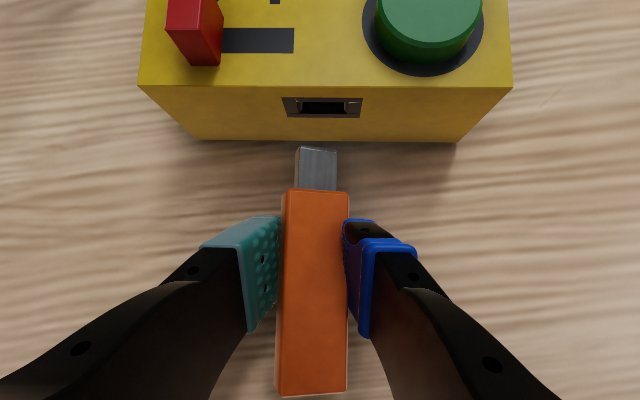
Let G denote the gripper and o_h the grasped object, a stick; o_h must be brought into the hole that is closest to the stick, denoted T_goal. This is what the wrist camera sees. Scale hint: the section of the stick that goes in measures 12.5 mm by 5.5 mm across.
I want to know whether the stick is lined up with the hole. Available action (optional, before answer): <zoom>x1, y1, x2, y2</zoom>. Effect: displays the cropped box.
<zoom>200, 50, 450, 300</zoom>
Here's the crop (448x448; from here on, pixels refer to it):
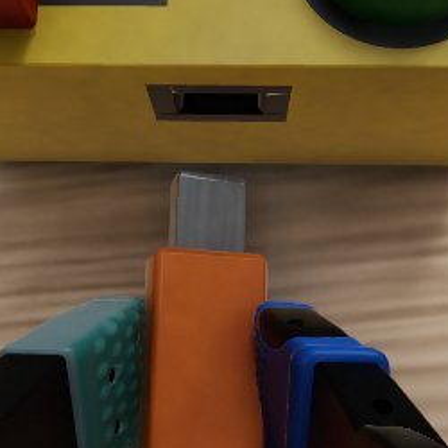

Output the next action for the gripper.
Turn the stick 18.1 degrees counterclockwise, as seen from its back end. Shift the stick 2 mm right and 4 mm towards the camera. Then guide it straight in.

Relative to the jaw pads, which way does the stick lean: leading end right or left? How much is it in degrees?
0.1 degrees left

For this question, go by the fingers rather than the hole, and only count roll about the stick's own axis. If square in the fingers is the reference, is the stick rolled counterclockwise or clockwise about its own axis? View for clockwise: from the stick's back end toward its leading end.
clockwise
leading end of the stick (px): (208, 176)
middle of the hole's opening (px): (219, 104)
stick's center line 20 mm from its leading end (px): (205, 288)
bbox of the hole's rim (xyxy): [175, 94, 262, 113]
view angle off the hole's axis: 65.9 degrees
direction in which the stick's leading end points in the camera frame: [0.02, -0.99, 0.16]
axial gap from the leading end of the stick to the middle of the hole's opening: 12 mm
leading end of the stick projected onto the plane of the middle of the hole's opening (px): (210, 113)
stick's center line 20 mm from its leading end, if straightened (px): (205, 288)
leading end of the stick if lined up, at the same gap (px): (218, 169)
